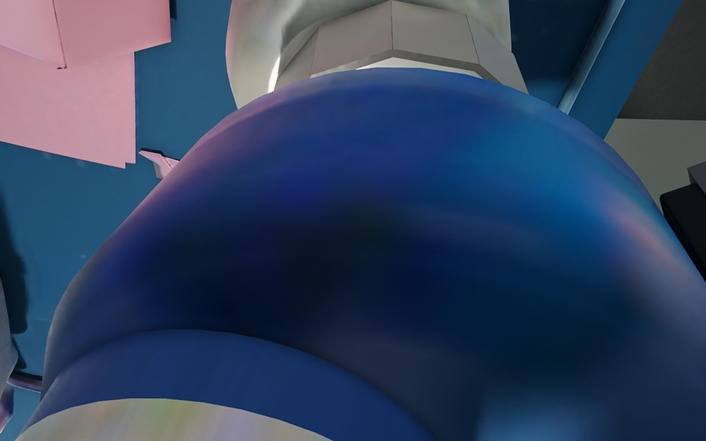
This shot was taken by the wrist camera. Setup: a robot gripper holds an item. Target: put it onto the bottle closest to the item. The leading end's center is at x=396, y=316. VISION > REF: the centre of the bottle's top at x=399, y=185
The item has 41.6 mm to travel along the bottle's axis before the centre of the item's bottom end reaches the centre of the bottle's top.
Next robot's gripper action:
Swing the item's back end 5° right and 9° to the far side, pivoting on its leading end. Shift the item 1 mm right and 13 mm to the far side. Then push it straight on.
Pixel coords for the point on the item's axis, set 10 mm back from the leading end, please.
x=388, y=383
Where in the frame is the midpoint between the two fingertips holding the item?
x=387, y=323
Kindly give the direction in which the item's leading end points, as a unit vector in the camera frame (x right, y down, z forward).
[0.14, -0.55, 0.82]
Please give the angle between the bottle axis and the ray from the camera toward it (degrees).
39
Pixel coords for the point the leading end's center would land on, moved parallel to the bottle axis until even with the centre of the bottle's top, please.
x=392, y=124
